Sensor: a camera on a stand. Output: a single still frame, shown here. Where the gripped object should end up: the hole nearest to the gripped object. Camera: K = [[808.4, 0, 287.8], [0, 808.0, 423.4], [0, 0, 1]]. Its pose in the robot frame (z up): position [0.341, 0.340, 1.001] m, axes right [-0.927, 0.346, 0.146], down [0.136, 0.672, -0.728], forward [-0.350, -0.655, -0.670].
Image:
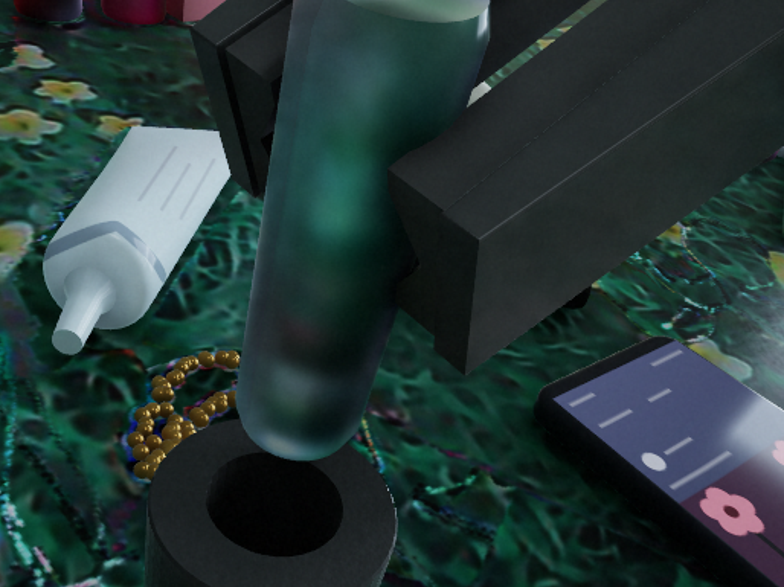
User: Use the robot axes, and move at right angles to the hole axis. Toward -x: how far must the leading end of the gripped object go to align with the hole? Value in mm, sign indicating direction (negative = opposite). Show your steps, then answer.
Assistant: Move to the right ≈ -0.5 mm, along [-0.88, 0.48, 0.00]
Move away from the viewer ≈ -0.1 mm, along [-0.48, -0.88, 0.00]
x: -0.5 × -0.88 + -0.1 × -0.48 = 0.5 mm
Final answer: -0.5
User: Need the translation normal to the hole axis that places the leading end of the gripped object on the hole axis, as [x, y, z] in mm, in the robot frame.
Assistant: [0.5, -0.1, 0.0]
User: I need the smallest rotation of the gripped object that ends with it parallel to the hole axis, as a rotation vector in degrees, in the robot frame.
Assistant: [7, -2, 0]
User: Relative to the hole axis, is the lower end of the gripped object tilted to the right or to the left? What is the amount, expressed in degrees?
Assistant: 1° left
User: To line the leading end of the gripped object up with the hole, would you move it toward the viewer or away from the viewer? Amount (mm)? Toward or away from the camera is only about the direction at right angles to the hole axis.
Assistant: 0.1 mm toward
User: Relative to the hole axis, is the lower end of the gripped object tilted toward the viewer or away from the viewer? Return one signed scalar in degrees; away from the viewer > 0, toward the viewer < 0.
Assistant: 7
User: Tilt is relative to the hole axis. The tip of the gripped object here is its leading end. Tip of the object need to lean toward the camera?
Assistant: Yes
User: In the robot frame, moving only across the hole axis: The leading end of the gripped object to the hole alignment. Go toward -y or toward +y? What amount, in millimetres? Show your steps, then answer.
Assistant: Move to the right ≈ -0.5 mm, along [-0.88, 0.48, 0.00]
Move away from the viewer ≈ -0.1 mm, along [-0.48, -0.88, 0.00]
y: -0.5 × 0.48 + -0.1 × -0.88 = -0.2 mm
Final answer: 0.2 mm -y
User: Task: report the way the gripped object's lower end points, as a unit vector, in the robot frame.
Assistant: [-0.04, -0.12, -0.99]
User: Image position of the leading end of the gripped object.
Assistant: (296, 416)
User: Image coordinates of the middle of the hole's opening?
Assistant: (275, 501)
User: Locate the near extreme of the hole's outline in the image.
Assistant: (263, 555)
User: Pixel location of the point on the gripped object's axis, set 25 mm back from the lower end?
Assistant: (328, 280)
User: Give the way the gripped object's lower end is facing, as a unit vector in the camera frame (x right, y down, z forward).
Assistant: [-0.15, 0.64, 0.76]
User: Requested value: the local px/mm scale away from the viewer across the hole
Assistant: 4.7
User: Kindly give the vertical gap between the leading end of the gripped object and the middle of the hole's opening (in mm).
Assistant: 18.3
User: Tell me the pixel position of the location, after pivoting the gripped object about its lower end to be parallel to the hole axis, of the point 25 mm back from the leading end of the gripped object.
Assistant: (327, 265)
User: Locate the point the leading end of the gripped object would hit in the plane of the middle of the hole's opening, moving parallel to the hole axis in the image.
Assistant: (278, 501)
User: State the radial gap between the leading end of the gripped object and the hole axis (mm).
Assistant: 0.5
